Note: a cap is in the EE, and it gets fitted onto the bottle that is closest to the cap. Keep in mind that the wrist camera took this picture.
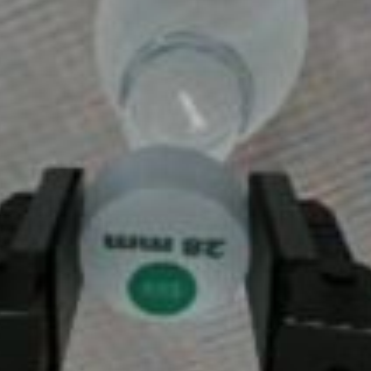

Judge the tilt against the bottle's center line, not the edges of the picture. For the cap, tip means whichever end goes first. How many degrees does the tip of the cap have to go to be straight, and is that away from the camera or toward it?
6°, away from the camera
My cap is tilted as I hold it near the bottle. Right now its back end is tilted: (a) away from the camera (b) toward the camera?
a
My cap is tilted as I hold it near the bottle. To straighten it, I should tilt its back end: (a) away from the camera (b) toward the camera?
b
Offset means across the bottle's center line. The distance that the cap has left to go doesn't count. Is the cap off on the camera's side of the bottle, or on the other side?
the other side
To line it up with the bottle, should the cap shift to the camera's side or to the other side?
the camera's side
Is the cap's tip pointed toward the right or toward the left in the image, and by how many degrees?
Toward the left, 6°
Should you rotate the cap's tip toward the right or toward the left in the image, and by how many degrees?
Toward the right, 6°
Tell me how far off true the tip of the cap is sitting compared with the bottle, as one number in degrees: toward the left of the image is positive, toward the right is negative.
6°
